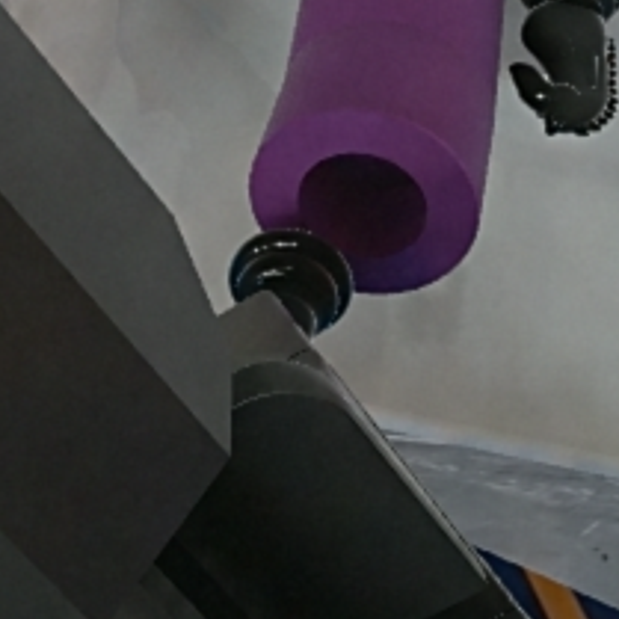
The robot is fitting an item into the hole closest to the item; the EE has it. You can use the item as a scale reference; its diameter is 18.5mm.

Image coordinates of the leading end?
(292, 275)
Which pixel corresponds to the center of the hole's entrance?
(361, 206)
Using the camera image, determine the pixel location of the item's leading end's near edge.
(305, 227)
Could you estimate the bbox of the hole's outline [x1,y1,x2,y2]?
[297, 153, 427, 257]
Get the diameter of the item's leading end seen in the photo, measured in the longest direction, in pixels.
124 px
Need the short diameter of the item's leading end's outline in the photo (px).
97 px
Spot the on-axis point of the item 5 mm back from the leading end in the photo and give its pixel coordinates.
(286, 297)
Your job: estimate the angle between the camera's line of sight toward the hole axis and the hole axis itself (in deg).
40°
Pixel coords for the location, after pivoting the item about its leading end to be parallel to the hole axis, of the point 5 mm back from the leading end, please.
(285, 298)
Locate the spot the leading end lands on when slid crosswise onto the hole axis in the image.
(356, 228)
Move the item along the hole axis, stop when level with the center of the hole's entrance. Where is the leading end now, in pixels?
(299, 252)
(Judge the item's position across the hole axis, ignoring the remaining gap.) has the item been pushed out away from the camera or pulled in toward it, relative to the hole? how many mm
pushed out away from the camera, 12.1 mm
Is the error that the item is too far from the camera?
Yes
